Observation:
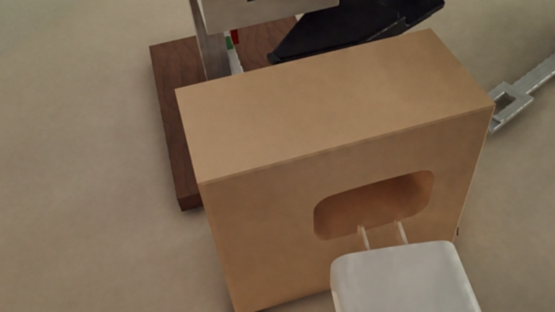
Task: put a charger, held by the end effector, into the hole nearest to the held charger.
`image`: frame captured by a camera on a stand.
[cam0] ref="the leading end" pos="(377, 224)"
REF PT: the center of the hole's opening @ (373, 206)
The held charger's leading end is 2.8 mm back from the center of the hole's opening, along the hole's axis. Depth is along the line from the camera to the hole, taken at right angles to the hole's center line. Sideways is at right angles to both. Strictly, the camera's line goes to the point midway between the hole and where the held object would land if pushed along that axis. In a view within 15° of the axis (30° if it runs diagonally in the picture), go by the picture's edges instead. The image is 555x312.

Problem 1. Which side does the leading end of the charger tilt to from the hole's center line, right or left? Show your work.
Leading end at (377, 224)
30 mm back along its center line: (402, 304)
If it were straight, that would be at (416, 301)
The difference has a component of 14.0 px left
At about 3.27 px/mm, that's 14.0 / 3.27 = 4.3 mm
Its rear end leans asin(4.3 / 30) = 8° that way, so its leading end points right
Answer: Right
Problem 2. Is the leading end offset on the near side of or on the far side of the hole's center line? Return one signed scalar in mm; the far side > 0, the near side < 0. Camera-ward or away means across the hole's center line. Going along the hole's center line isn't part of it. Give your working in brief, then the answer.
Leading end at (377, 224), hole at (373, 206)
Gap along the axis ≈ 2.8 mm
Pushed straight in, it lands at (374, 218)
Its miss has a component of 10.9 px to the far side
Scale that way ≈ 1.54 px/mm
Offset = 10.9 / 1.54 = 7.1 mm
Answer: 7.1
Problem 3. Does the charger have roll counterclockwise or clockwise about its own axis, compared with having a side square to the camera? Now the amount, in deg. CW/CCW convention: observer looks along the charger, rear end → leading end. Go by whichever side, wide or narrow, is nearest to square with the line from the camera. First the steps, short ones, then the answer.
Across its leading end, its midline runs from (357, 227) to (397, 221)
Square to the camera, that would run from (357, 230) to (397, 218)
So it's rolled about 14° clockwise
Answer: Clockwise, 14°
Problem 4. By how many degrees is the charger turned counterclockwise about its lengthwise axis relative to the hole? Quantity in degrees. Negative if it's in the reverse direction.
-1
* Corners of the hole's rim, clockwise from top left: (312, 199), (437, 164), (426, 212), (314, 245)
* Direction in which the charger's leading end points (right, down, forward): [-0.13, -0.73, 0.67]
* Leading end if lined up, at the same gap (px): (376, 212)
